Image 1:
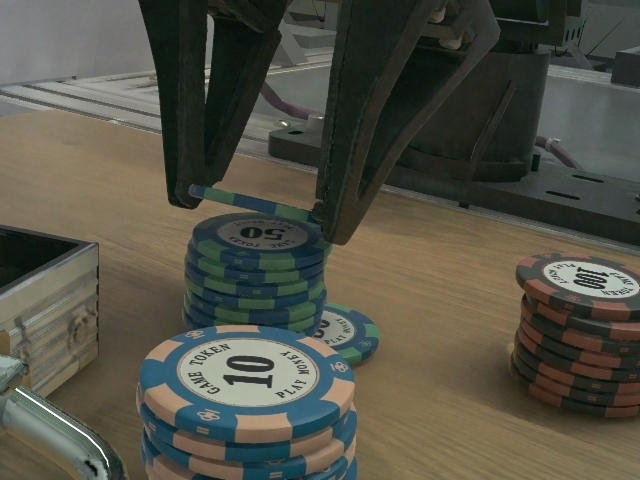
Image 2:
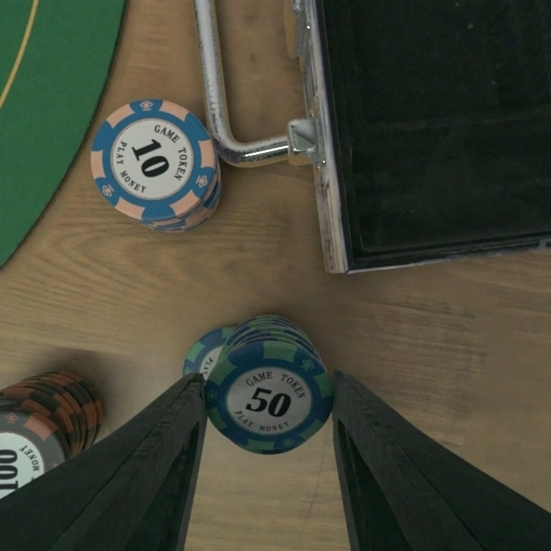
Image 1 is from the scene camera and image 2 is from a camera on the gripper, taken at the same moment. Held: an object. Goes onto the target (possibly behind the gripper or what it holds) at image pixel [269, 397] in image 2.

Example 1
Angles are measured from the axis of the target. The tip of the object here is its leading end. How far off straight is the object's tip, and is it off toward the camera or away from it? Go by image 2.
20°, toward the camera

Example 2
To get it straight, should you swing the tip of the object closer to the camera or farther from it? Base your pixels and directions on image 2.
farther

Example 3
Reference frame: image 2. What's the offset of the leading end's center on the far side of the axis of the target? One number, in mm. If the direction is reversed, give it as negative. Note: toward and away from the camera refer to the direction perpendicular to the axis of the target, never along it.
-3.8

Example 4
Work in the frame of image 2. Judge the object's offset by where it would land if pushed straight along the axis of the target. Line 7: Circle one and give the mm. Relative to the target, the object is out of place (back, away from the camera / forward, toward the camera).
Forward, toward the camera, 3.8 mm

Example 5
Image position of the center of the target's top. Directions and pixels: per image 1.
(263, 232)

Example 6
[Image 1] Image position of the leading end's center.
(259, 211)

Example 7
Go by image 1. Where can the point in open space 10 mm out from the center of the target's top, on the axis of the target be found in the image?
(265, 198)

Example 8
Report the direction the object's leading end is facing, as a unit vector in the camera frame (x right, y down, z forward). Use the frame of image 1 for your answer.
[-0.23, 0.97, 0.01]

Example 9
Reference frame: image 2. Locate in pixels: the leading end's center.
(269, 394)

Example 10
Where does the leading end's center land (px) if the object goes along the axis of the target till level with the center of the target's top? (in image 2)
(269, 386)

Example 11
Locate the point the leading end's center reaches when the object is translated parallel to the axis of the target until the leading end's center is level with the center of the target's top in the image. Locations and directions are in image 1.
(257, 236)

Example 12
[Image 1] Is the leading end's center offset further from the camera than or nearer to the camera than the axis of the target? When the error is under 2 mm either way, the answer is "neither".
Nearer

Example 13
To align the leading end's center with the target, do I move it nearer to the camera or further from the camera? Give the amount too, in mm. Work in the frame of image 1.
3.4 mm further
